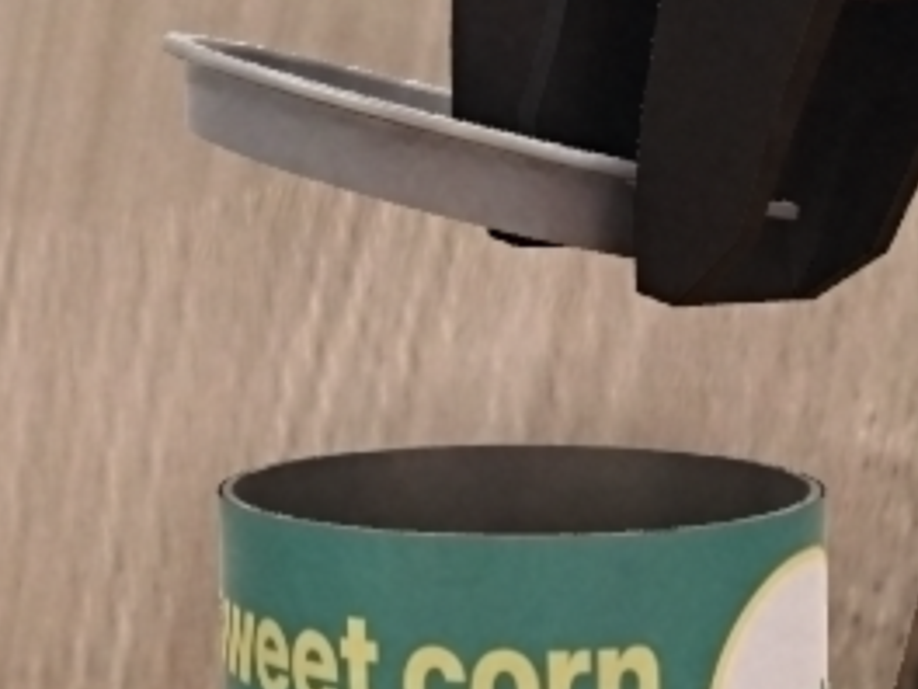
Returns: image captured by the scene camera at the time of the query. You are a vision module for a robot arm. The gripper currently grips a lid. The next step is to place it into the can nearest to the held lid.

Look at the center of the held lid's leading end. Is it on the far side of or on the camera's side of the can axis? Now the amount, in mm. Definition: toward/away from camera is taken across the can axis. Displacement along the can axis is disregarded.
Can't tell exactly from this view: somewhere between 8.0 mm to the camera's side and 3.0 mm to the far side. A closer look or another angle would help.

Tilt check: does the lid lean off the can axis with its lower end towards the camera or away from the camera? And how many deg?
away, 5.4°

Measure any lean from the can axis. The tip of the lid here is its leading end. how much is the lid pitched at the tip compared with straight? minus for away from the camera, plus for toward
-5.4°

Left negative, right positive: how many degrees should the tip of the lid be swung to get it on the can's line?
16.0°
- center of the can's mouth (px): (514, 485)
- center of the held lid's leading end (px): (458, 189)
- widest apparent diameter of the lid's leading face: 573 px
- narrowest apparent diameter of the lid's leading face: 53 px
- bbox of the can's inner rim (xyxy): [233, 446, 812, 540]
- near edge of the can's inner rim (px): (520, 540)
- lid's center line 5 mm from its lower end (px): (470, 143)
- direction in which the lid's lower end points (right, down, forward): [-0.24, 0.96, 0.18]
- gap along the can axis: 32.2 mm
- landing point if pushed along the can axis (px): (465, 496)
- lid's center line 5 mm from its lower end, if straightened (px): (457, 141)
